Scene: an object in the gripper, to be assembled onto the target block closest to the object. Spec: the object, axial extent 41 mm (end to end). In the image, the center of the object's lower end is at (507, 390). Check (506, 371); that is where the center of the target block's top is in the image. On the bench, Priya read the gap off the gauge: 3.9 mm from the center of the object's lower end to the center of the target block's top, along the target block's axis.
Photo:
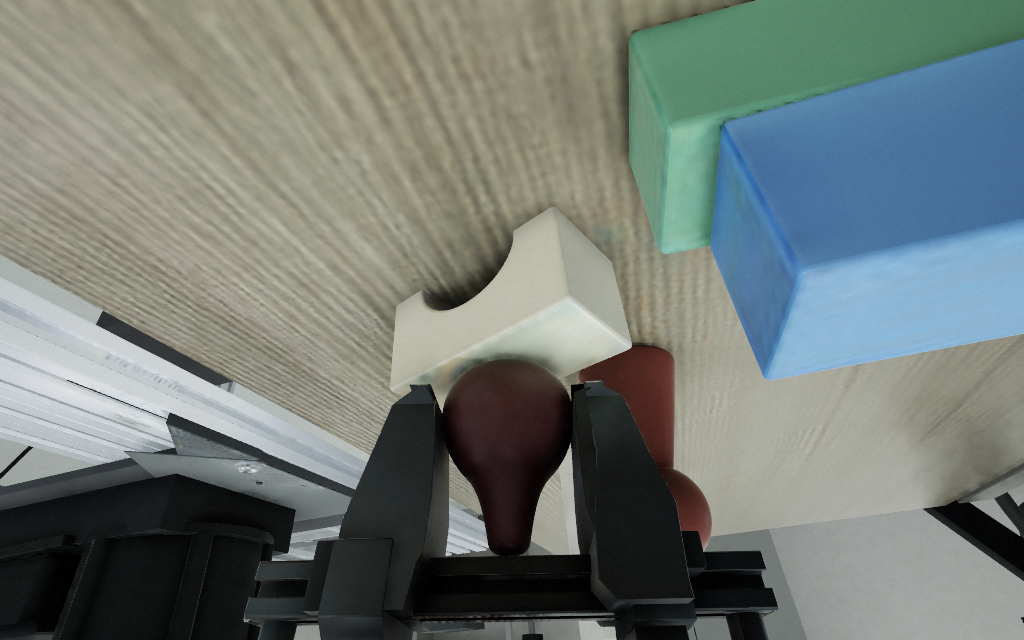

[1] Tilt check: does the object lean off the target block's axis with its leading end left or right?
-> Right
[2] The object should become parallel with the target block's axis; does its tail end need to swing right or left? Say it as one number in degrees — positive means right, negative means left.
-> 3.1
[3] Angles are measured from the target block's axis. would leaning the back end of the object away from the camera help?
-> yes
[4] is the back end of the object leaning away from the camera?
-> no
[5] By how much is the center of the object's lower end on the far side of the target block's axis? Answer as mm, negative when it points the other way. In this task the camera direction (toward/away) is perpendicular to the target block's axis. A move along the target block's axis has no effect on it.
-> 3
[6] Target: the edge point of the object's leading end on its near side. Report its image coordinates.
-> (505, 356)
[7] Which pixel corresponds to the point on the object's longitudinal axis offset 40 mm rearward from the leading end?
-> (509, 551)
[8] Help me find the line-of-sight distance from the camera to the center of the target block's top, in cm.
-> 12.8 cm
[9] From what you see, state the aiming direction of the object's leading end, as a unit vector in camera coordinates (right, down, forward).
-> [-0.01, -0.75, 0.66]
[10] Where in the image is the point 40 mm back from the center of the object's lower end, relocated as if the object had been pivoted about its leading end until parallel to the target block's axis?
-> (519, 556)
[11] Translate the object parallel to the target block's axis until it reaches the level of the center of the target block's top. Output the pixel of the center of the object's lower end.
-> (506, 376)
